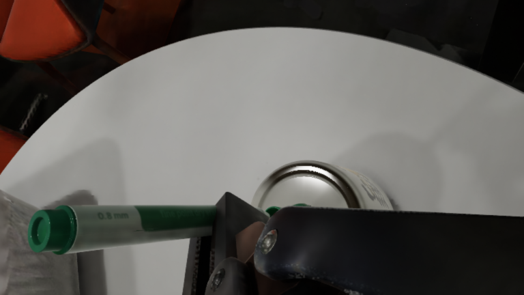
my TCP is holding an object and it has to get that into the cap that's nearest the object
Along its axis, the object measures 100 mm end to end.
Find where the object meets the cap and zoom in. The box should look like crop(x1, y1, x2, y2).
crop(210, 160, 310, 260)
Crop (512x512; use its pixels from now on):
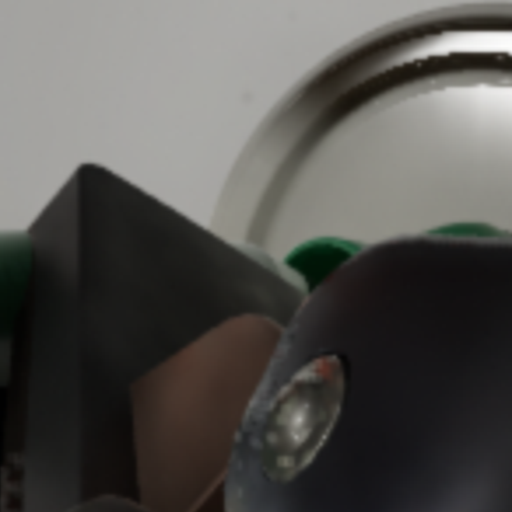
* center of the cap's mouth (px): (322, 296)
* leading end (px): (320, 287)
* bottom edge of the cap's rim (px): (317, 349)
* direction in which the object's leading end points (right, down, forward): [0.50, 0.14, 0.85]
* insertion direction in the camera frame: [0.42, 0.22, 0.88]
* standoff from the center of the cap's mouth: 0.0019 m
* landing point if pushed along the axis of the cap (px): (328, 288)
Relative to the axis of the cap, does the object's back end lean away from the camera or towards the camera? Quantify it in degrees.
Unclear from this view: somewhere between 17° towards and 23° away. A closer look or another angle would help.
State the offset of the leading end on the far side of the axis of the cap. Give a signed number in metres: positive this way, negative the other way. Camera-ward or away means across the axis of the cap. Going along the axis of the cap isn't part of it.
-0.0005
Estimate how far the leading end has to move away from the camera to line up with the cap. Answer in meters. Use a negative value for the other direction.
0.0005
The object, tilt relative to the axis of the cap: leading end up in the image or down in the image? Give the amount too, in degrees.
Can't tell exactly from this view: probably between 35° up and 5° down. A closer look or another angle would help.
